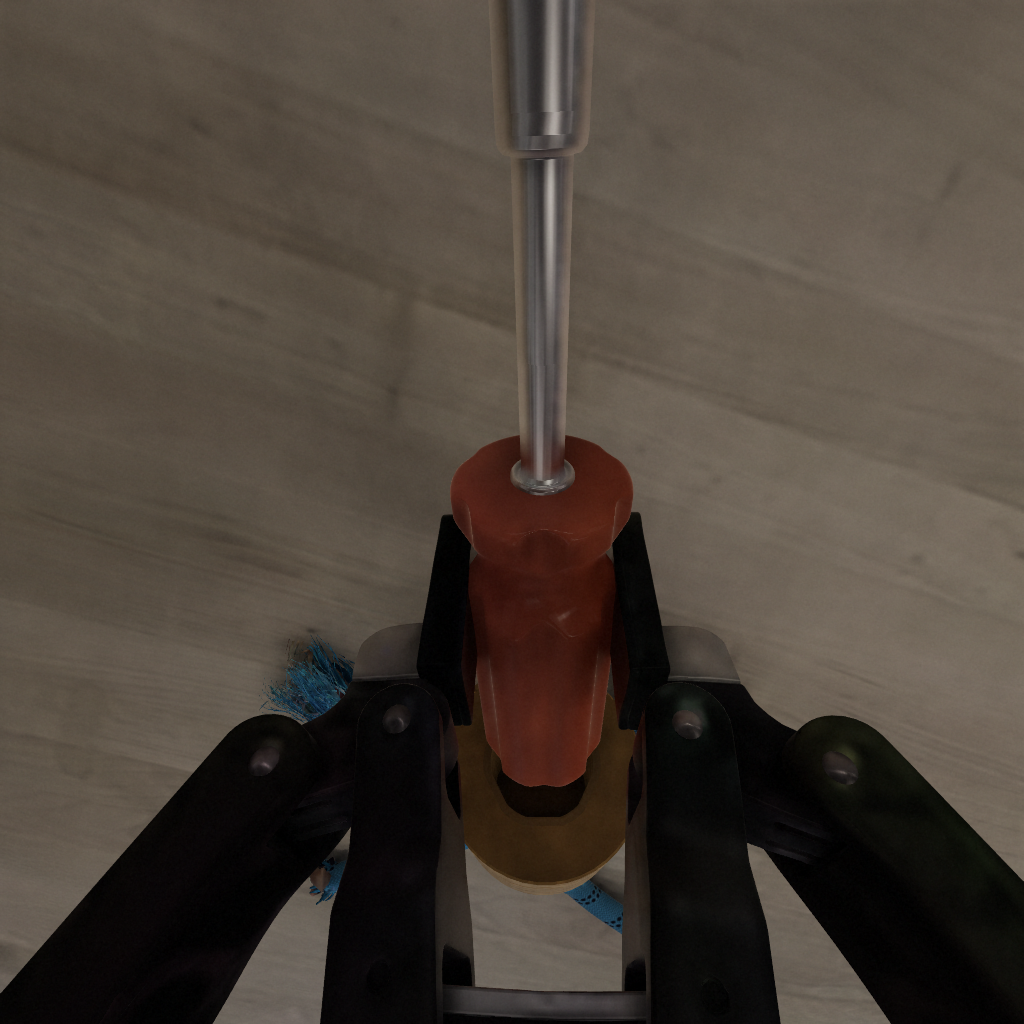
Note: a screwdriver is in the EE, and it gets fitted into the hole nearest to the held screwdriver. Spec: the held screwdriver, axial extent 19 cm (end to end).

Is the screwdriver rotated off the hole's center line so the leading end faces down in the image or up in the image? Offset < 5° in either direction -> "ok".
Down
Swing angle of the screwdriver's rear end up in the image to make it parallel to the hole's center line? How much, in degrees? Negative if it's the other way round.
-11
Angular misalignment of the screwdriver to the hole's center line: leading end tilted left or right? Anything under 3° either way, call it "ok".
ok
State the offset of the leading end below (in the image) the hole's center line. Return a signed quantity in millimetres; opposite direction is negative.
0
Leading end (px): (543, 737)
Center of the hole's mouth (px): (541, 760)
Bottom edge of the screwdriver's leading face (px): (545, 789)
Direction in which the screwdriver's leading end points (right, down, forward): [0.04, 0.77, 0.63]
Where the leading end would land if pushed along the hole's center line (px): (542, 760)
